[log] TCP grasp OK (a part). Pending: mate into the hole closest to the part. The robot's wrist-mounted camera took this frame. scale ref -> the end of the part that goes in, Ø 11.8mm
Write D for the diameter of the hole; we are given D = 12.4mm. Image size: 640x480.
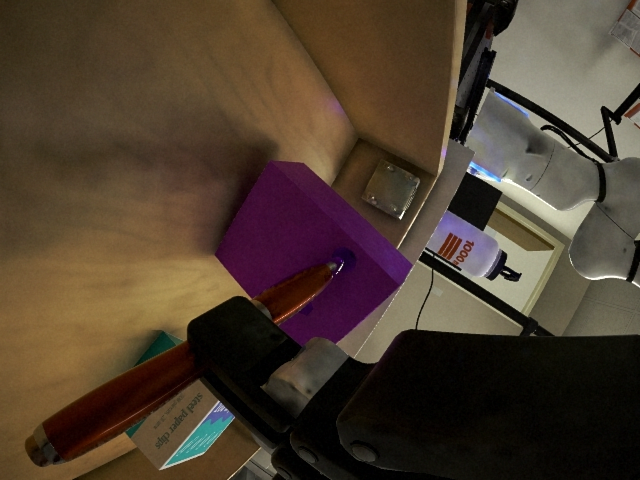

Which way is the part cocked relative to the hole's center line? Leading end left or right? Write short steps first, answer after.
Leading end at (340, 261)
50 mm back along its center line: (265, 310)
If it were straight, that would be at (279, 299)
The difference has a component of 16.6 px left
At about 2.56 px/mm, that's 16.6 / 2.56 = 6.5 mm
Its tail end leans asin(6.5 / 50) = 7° that way, so its leading end points right
Answer: right
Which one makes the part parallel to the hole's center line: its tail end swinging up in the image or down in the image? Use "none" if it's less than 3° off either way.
up
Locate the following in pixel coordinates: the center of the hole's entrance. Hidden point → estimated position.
(343, 260)
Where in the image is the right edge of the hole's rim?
(356, 261)
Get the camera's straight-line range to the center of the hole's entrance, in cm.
13.9 cm
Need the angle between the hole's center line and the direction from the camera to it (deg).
27
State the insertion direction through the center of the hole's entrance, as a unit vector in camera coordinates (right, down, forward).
[0.45, -0.18, 0.88]
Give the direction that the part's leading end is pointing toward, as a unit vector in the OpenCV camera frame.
[0.55, -0.28, 0.78]
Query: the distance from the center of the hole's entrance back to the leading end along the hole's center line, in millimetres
2.1
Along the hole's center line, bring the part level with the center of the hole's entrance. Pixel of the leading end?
(342, 260)
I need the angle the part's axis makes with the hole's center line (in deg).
10
